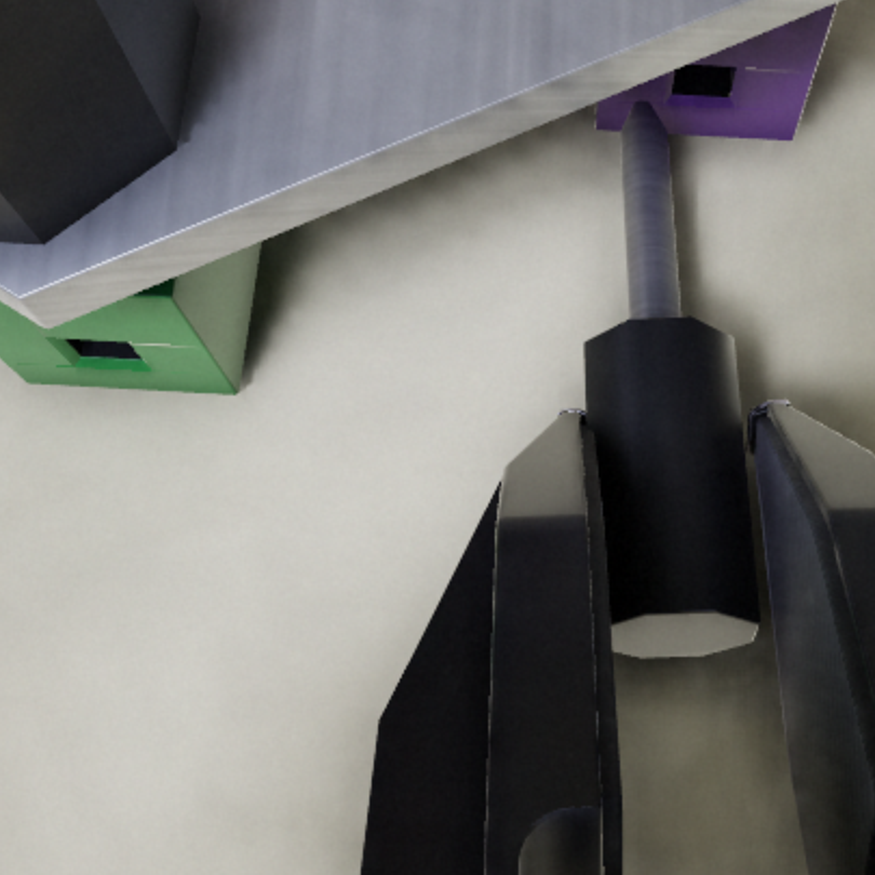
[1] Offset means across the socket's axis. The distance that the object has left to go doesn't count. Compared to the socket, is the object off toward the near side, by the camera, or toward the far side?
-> Toward the far side, 2 mm.
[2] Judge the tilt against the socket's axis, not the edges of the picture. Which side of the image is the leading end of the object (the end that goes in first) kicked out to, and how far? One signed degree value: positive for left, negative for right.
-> 6°
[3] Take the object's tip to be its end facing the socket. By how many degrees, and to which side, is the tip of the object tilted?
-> 6° to the left
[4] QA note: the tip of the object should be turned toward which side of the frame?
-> Right
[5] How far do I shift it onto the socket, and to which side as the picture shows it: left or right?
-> 6 mm to the right
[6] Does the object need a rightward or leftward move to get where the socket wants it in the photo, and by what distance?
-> Rightward, 6 mm
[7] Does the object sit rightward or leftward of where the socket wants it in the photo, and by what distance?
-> Leftward, 6 mm
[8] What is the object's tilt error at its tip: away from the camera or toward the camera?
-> The tip is off by 6° away from the camera.
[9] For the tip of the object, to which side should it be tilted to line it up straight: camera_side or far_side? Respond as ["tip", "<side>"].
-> ["tip", "camera_side"]
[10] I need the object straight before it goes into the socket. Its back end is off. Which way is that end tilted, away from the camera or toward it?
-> Toward the camera.
